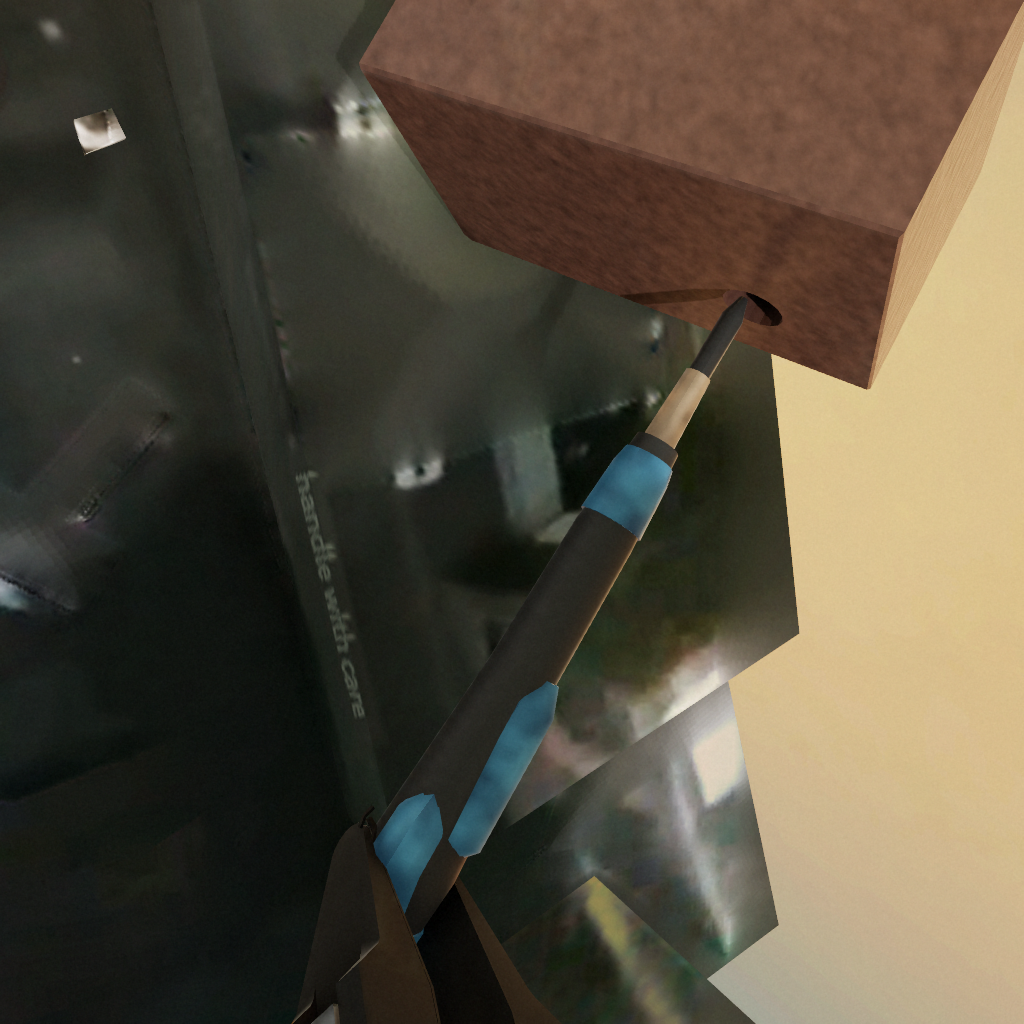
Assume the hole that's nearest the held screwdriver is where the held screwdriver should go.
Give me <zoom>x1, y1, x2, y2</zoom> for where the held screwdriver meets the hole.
<zoom>570, 190, 890, 510</zoom>
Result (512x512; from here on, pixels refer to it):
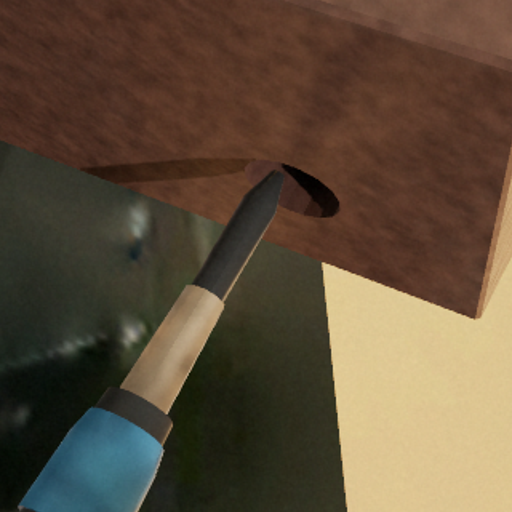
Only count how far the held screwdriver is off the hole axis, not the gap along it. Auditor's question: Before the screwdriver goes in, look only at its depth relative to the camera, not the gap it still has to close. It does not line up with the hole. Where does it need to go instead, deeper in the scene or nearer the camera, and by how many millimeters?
Deeper in the scene, 6.2 mm
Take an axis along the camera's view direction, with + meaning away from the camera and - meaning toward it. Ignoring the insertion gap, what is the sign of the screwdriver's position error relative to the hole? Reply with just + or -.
-
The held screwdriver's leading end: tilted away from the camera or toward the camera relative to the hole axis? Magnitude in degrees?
away, 0.6°
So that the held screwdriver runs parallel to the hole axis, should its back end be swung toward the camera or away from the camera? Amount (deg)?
away, 0.6°
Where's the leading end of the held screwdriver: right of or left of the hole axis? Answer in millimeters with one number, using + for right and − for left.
-2.1
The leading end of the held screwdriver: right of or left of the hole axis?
left
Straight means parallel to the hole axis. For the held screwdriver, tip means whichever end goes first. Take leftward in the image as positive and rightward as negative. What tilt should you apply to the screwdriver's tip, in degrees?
2.7°
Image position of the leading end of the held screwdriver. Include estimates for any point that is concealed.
(278, 174)
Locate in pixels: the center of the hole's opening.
(291, 189)
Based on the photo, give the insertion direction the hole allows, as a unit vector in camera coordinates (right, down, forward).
[0.47, -0.88, 0.09]
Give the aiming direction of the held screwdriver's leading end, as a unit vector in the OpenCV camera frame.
[0.52, -0.85, 0.09]
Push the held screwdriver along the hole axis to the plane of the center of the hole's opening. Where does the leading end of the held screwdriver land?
(285, 160)
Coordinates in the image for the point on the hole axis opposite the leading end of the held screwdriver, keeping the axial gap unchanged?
(285, 202)
